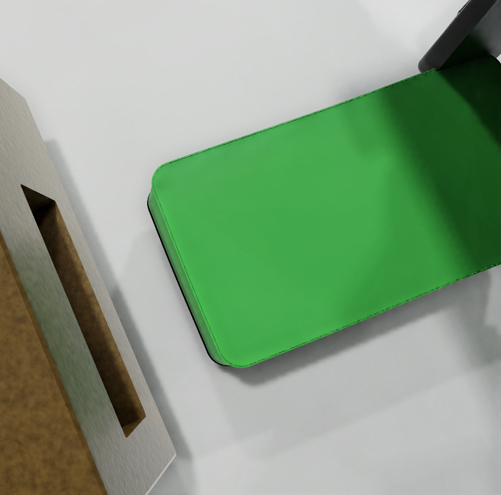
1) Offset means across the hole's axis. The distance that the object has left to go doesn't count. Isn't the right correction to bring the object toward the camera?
Yes

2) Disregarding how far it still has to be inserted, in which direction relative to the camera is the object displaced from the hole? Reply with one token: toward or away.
away

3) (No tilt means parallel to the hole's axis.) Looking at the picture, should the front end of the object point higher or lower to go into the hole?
lower

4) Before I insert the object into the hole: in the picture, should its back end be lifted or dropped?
Lifted

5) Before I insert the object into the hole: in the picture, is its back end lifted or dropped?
Dropped

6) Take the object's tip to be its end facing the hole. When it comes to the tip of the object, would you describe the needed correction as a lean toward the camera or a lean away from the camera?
Away

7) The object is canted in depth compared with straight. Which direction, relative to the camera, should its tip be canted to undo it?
Away from the camera
